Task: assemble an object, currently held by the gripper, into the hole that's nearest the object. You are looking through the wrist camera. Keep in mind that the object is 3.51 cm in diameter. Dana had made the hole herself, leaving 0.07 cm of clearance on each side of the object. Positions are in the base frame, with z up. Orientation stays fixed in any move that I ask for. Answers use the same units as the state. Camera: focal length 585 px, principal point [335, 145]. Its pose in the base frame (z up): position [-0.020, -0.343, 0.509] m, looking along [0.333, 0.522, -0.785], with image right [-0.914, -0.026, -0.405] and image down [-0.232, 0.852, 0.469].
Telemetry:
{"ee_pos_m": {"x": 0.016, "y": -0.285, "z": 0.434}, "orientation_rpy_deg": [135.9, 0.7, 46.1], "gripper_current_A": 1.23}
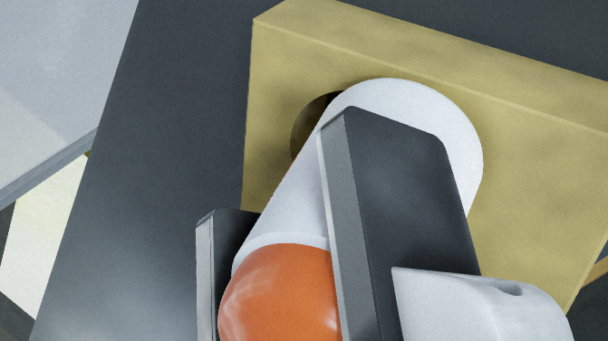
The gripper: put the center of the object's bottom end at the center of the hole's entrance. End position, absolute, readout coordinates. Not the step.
{"x": 0.025, "y": -0.277, "z": 0.432}
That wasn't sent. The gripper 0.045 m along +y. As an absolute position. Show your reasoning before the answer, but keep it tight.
Now at {"x": 0.016, "y": -0.285, "z": 0.434}
Move by {"x": 0.000, "y": 0.045, "z": 0.000}
x: 0.016 + 0.000 = 0.016
y: -0.285 + 0.045 = -0.240
z: 0.434 + 0.000 = 0.434
Final answer: {"x": 0.016, "y": -0.240, "z": 0.434}
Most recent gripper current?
1.23 A
